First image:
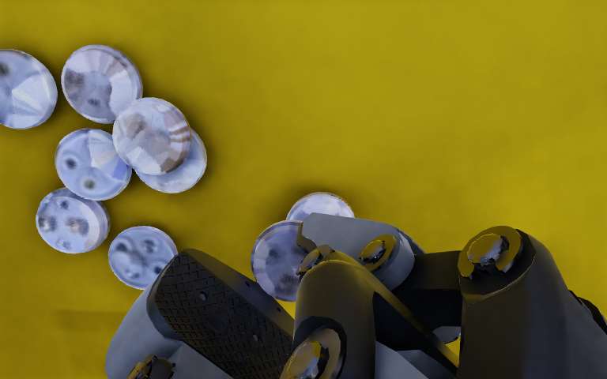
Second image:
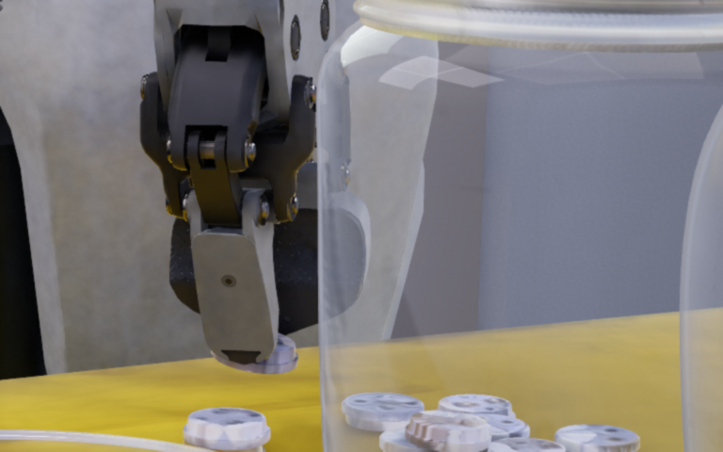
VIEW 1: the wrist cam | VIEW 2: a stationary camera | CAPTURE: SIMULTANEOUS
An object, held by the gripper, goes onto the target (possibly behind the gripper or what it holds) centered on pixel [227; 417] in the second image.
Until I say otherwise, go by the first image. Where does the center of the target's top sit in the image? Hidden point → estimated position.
(321, 234)

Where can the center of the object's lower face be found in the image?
(293, 259)

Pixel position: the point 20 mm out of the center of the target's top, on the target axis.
(323, 262)

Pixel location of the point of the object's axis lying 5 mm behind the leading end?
(291, 264)

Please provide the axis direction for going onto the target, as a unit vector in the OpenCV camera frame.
[0.00, -0.32, 0.95]

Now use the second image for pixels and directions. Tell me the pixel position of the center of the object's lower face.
(253, 359)

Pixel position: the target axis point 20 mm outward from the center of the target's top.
(228, 351)

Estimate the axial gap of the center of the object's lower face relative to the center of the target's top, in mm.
16 mm

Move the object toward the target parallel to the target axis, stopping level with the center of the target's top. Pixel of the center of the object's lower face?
(252, 412)

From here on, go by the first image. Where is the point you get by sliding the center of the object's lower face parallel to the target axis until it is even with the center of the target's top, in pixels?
(294, 236)

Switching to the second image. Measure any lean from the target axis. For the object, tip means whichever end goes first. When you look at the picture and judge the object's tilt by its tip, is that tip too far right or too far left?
The tip is too far left.

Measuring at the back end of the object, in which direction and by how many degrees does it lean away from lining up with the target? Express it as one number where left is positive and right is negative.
-7.5°

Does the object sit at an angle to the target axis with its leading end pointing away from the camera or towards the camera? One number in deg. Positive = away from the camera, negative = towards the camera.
4.4

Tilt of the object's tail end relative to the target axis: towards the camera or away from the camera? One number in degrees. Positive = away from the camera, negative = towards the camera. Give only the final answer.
-4.4

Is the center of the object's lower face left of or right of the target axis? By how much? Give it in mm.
right, 8 mm

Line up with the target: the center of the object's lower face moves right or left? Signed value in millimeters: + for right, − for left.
-8

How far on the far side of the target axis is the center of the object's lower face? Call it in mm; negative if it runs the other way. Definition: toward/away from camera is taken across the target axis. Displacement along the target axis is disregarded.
6

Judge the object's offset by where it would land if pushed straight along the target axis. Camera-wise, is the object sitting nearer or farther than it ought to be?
farther

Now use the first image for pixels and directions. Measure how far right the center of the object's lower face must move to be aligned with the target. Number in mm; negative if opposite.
9
